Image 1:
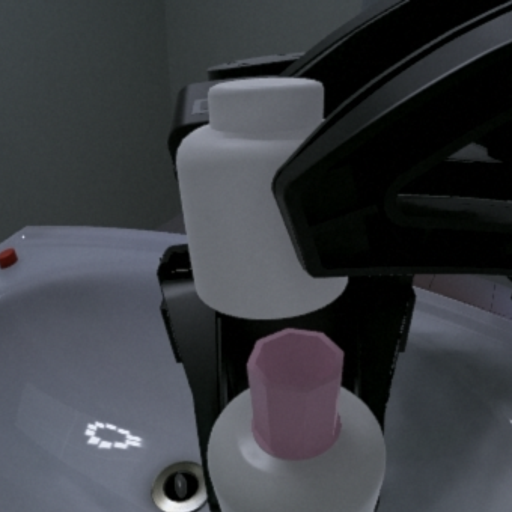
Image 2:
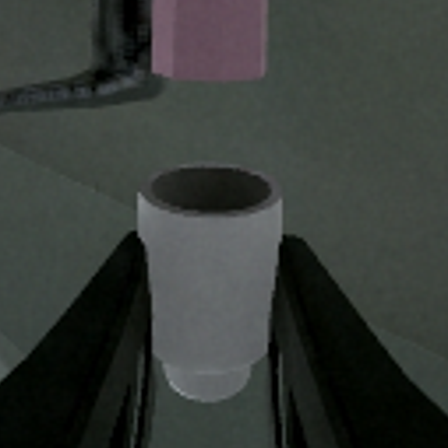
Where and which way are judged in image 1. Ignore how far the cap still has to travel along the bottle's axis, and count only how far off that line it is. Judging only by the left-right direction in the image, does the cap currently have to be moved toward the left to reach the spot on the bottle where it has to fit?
No

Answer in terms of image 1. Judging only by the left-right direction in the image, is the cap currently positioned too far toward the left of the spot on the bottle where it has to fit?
Yes

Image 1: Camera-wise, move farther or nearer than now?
Farther

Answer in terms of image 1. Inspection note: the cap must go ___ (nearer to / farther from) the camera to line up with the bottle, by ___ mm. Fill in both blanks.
Farther from, 2 mm

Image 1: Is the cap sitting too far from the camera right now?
No
